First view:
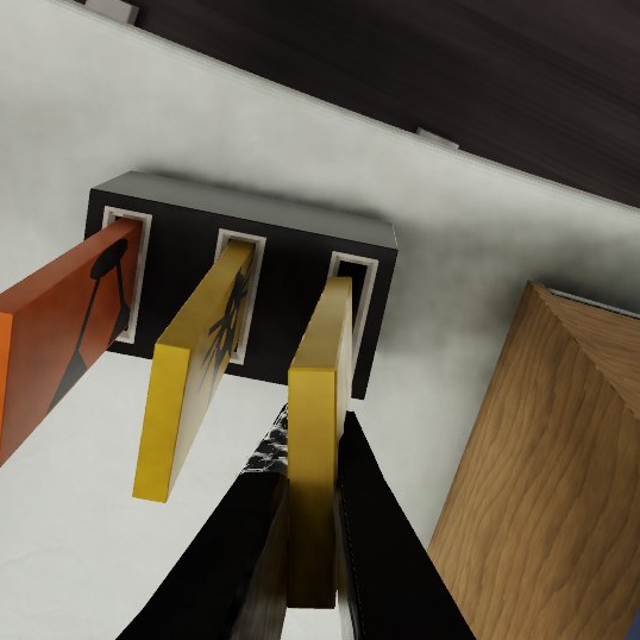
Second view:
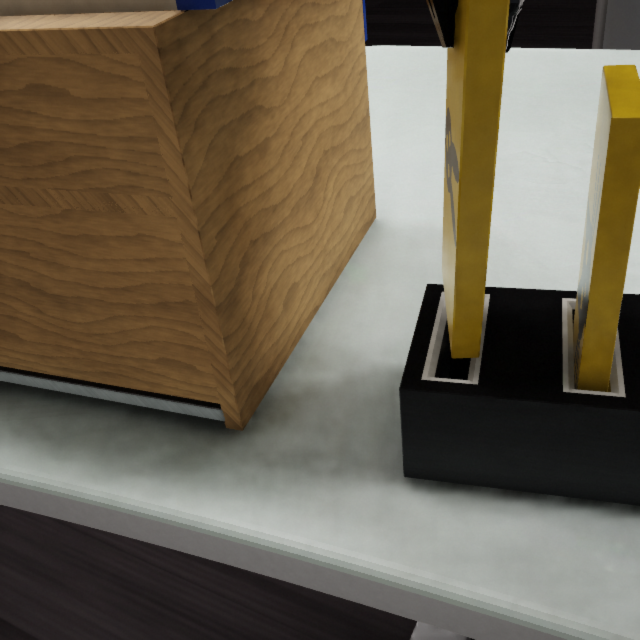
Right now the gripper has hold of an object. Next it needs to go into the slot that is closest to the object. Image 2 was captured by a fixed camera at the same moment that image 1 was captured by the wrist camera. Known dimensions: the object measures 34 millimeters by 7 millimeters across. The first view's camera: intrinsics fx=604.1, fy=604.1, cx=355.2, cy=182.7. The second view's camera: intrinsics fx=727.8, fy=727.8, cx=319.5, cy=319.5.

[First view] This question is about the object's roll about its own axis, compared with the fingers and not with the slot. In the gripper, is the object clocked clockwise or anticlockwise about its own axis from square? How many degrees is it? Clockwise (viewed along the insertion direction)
0°

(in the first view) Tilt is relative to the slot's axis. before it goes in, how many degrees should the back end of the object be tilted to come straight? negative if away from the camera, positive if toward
-12°

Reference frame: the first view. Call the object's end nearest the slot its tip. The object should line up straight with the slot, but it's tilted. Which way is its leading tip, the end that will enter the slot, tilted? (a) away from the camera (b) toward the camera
a

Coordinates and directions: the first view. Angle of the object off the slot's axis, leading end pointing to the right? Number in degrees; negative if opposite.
+1

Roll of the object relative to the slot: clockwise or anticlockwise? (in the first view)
Anticlockwise

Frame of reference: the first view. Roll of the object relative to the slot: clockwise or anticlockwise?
Anticlockwise

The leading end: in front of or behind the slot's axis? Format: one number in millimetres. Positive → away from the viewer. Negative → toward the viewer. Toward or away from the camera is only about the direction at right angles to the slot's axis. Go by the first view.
+2.0

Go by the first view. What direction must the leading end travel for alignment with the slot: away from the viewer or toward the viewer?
Toward
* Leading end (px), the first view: [339, 334]
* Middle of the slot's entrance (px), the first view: [342, 319]
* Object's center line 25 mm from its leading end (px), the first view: [335, 358]
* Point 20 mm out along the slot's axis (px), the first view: [340, 350]
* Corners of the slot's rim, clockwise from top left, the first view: [337, 257], [372, 264], [346, 379], [313, 372]
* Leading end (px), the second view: [459, 311]
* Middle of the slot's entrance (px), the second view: [458, 333]
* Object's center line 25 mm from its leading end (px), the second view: [463, 239]
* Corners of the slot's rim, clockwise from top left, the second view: [446, 295], [483, 297], [471, 379], [429, 375]
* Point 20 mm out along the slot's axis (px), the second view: [458, 270]
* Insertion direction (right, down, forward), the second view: [0.10, 0.82, 0.56]
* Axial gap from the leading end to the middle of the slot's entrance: 6.1 mm
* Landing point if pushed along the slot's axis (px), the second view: [459, 329]
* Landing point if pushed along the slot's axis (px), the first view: [340, 325]
